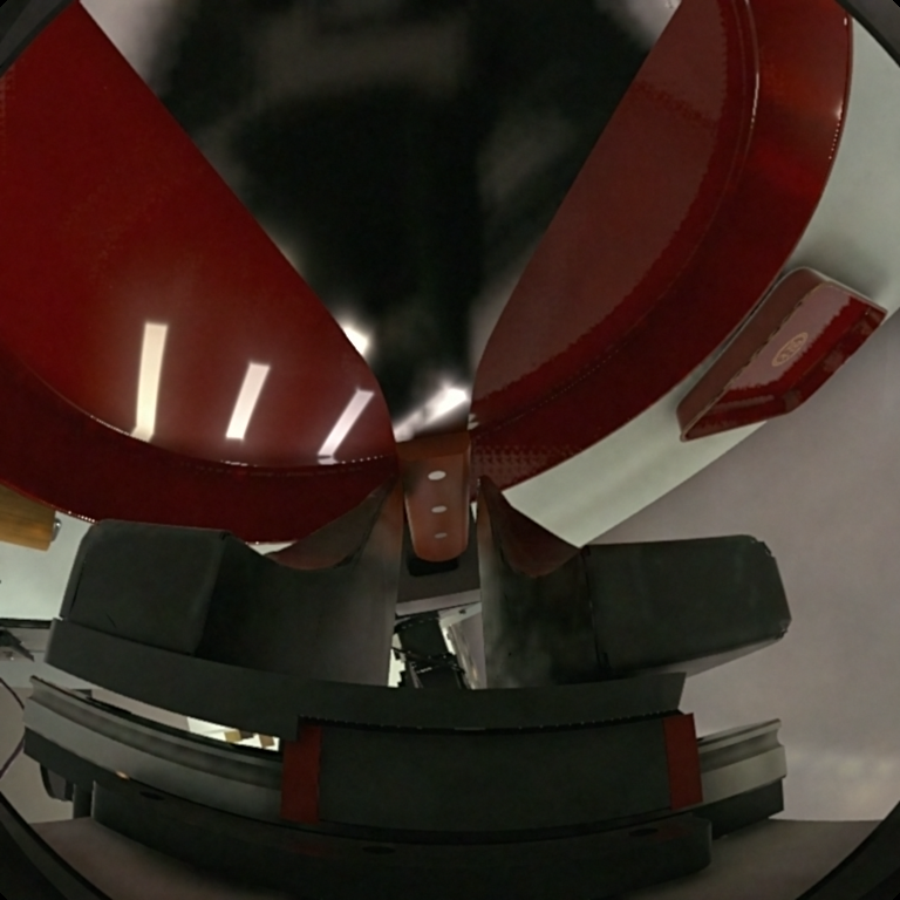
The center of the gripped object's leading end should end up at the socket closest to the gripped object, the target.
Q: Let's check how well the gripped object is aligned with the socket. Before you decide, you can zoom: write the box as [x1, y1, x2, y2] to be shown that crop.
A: [380, 460, 530, 610]
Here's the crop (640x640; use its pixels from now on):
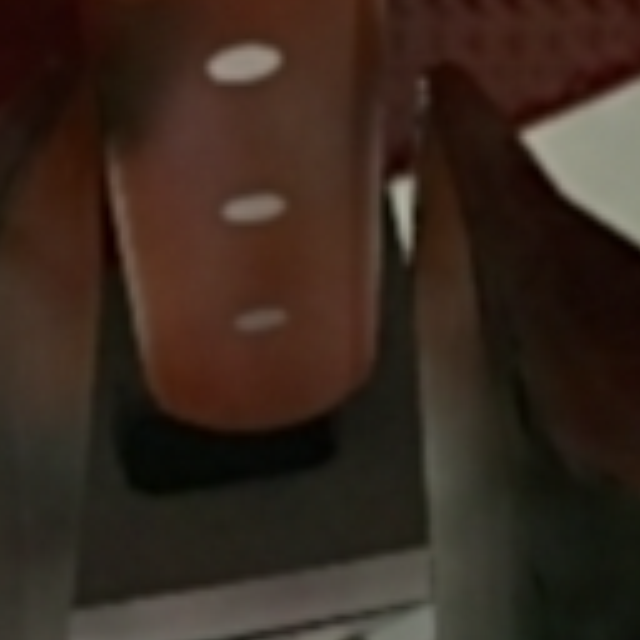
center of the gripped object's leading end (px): (259, 370)
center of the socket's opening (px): (225, 417)
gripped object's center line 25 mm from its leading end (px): (254, 305)
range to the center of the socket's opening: 23.8 cm
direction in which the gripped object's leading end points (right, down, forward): [0.00, 0.49, 0.87]
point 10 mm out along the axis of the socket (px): (222, 396)
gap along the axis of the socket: 8.8 mm
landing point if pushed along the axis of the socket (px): (260, 389)
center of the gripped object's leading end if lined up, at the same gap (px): (222, 399)
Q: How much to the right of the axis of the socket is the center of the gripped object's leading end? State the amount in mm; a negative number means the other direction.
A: 4.7
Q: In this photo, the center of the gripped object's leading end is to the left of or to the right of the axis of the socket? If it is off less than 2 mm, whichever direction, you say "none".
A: right
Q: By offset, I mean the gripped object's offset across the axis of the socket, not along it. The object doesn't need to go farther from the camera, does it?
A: No, it doesn't.
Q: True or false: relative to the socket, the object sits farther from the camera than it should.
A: True
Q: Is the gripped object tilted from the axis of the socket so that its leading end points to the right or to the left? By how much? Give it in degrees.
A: right, 1°
